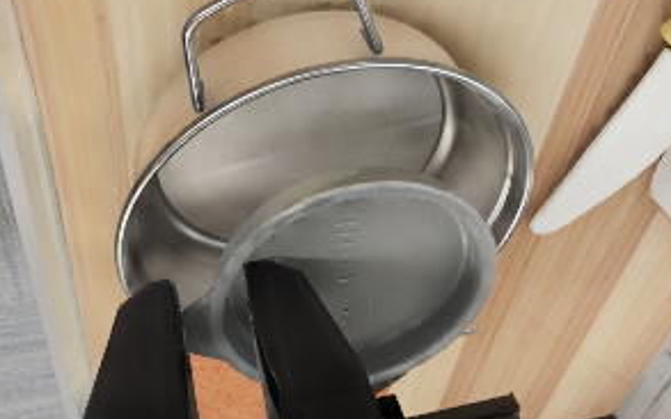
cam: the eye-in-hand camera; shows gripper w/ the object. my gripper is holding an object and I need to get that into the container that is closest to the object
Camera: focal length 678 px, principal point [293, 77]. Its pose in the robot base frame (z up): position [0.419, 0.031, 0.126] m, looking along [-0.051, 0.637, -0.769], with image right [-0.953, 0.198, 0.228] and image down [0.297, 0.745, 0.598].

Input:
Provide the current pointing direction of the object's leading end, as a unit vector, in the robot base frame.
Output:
[-0.01, 0.11, -0.99]

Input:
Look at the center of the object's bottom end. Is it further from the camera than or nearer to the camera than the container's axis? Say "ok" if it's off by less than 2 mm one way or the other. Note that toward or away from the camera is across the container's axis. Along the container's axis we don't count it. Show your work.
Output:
Leading end at [347, 271], container at [336, 235]
Gap along the axis ≈ 6.0 mm
Pushed straight in, it lands at [340, 249]
Its miss has a component of 14.6 px further from the camera
Scale that way ≈ 2.65 px/mm
Offset = 14.6 / 2.65 = 5.5 mm
=> further

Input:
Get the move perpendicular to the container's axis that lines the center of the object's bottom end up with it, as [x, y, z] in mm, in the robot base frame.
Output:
[0.0, -5.5, 0.0]

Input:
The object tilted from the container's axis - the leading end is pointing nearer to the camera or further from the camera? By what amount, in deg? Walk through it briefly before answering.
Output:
If it were straight, the object would be seen about 56° from end-on
It's seen about 50° from end-on
Its back end leans 56 - 50 = 6° nearer to the camera, so its leading end points further from the camera
=> 6° further

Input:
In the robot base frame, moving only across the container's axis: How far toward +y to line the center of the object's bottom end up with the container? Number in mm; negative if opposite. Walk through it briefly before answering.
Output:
Move to the right ≈ 0.3 mm, along [-1.00, -0.05, 0.00]
Move further from the camera ≈ -5.5 mm, along [-0.05, 1.00, 0.00]
y: 0.3 × -0.05 + -5.5 × 1.0 = -5.5 mm
=> -5.5

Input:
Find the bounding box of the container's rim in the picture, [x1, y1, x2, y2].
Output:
[126, 71, 527, 353]

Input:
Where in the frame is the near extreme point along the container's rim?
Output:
[284, 88]

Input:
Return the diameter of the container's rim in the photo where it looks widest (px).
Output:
415

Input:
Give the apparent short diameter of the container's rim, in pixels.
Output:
259

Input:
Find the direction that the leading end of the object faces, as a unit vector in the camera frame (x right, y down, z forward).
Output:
[-0.20, -0.52, 0.83]

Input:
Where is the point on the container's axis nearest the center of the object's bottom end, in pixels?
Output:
[343, 256]
